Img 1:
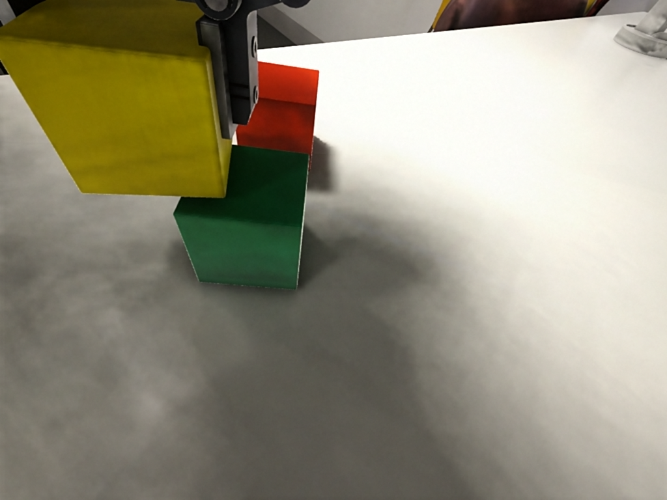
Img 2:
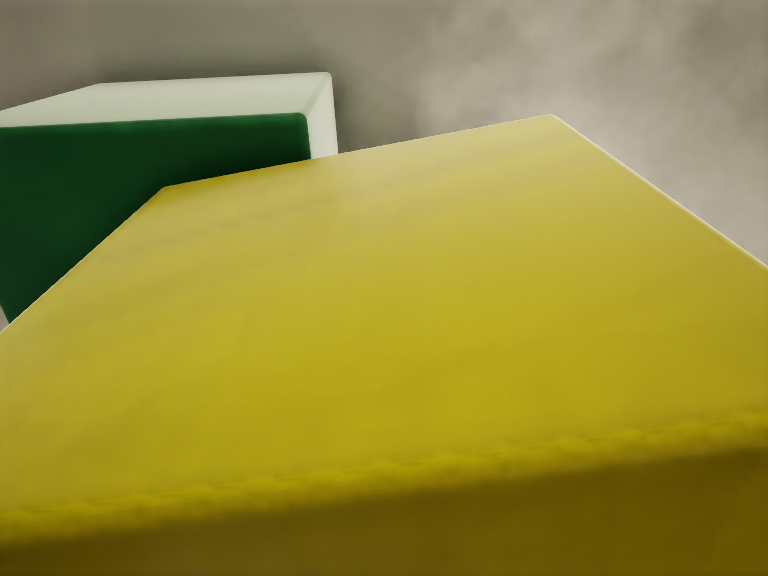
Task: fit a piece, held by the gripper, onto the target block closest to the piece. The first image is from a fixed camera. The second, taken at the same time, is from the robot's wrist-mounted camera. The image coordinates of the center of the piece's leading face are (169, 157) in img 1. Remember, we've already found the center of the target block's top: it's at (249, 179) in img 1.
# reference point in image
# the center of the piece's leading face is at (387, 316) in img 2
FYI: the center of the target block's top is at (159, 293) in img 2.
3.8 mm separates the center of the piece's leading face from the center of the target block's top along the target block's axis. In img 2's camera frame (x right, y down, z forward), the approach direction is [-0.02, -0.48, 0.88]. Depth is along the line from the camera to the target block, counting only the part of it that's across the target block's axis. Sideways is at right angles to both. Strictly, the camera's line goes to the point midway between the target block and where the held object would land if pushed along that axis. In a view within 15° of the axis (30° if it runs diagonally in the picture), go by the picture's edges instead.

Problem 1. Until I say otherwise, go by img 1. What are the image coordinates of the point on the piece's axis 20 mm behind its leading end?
(155, 111)
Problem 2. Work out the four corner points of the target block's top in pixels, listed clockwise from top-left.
(206, 139), (310, 152), (302, 227), (170, 214)
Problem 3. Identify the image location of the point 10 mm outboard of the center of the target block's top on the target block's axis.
(247, 160)
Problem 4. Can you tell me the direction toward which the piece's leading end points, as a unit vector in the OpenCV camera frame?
[-0.16, 0.63, 0.76]
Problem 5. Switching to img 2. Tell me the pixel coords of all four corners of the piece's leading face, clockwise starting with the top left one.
(160, 185), (556, 110), (561, 415), (273, 454)
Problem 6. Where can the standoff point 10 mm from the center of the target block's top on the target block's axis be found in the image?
(131, 331)
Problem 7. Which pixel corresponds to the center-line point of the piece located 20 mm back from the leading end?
(389, 414)
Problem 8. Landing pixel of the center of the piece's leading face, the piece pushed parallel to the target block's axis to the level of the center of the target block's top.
(386, 302)
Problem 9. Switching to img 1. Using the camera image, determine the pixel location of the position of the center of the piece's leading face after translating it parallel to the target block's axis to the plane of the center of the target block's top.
(171, 165)
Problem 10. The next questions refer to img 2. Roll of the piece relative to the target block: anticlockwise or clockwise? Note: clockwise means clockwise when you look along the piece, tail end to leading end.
anticlockwise
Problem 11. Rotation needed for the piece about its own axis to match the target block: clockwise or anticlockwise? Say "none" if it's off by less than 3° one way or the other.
clockwise
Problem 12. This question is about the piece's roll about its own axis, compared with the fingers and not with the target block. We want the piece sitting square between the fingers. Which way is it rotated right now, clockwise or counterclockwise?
Right now it's rotated counterclockwise, by 9°.
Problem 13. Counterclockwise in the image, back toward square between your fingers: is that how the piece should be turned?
No
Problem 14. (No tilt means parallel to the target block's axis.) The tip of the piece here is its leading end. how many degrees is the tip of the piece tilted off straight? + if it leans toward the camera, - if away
+2°
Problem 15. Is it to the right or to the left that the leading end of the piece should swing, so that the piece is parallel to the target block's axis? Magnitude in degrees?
left, 1°
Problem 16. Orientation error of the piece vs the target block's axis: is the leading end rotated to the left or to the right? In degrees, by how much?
right, 1°
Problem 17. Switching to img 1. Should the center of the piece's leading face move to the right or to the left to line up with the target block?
right
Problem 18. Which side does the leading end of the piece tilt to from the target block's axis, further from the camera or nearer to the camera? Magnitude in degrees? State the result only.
nearer, 1°
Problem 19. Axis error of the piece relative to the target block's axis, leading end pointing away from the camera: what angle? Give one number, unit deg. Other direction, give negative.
-1
